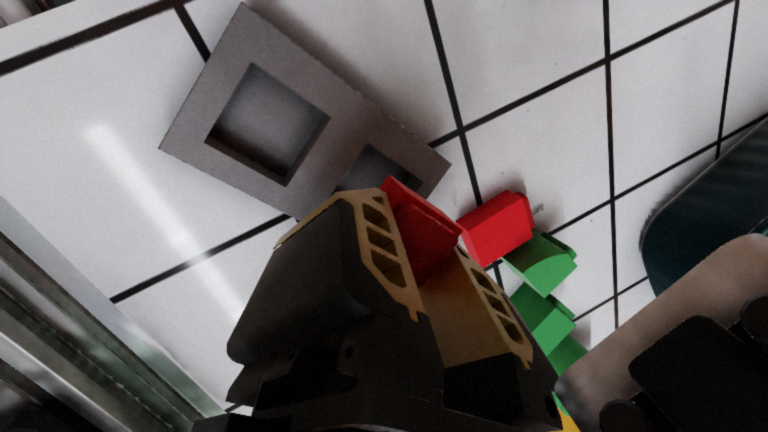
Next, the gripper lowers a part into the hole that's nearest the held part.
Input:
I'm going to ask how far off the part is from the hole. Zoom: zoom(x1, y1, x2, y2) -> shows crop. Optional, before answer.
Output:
zoom(300, 80, 500, 280)
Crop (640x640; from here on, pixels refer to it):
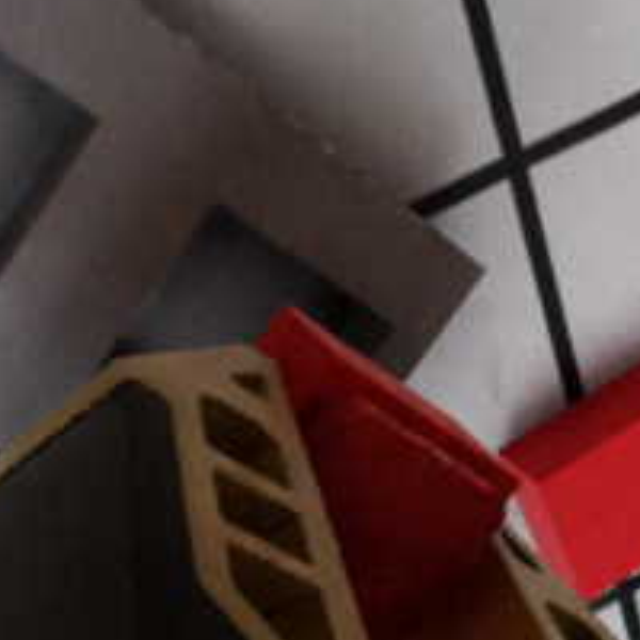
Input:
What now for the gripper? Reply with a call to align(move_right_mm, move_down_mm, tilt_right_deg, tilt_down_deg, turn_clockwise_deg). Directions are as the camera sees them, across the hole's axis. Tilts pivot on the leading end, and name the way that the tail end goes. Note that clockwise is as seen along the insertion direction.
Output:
align(-0.5, -3.6, 1, -1, -1)
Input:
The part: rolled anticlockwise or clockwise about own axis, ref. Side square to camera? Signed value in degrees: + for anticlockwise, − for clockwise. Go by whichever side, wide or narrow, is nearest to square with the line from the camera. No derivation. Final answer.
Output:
19
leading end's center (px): (302, 458)
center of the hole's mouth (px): (238, 365)
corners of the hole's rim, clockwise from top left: (212, 198), (395, 326), (261, 512), (71, 408)
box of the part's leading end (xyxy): [138, 301, 455, 595]
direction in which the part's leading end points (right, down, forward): [-0.30, -0.41, 0.86]
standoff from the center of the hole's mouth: 27.0 mm
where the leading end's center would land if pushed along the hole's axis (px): (242, 387)
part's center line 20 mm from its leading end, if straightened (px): (359, 528)
